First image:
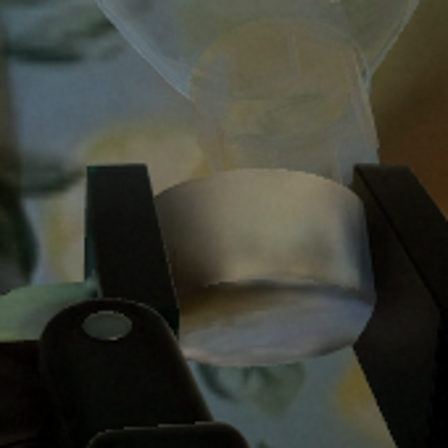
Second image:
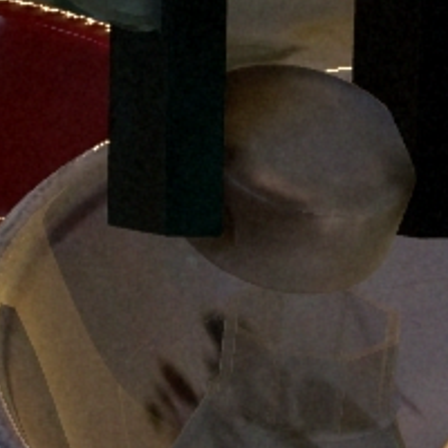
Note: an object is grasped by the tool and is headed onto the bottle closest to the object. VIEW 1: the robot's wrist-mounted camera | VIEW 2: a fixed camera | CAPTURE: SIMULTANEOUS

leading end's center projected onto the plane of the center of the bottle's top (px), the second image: x=265, y=320
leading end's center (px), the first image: x=247, y=218
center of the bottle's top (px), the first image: x=287, y=144

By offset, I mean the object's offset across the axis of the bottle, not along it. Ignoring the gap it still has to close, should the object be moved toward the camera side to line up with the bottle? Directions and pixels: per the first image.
No
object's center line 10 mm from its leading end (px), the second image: x=297, y=159
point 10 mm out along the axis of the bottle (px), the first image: x=295, y=200
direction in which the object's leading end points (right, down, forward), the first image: [-0.01, -0.85, 0.53]
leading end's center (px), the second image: x=276, y=219
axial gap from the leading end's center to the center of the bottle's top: 14 mm

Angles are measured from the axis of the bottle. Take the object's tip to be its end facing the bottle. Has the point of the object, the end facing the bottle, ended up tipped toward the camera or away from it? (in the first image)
Toward the camera

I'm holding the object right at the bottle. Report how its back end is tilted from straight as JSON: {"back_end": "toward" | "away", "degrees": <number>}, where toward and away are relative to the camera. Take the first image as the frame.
{"back_end": "away", "degrees": 19}
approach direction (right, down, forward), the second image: [-0.13, 0.90, 0.41]
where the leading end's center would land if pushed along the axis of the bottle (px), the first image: x=240, y=140
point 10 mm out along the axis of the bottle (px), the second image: x=321, y=246
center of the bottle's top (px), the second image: x=312, y=318
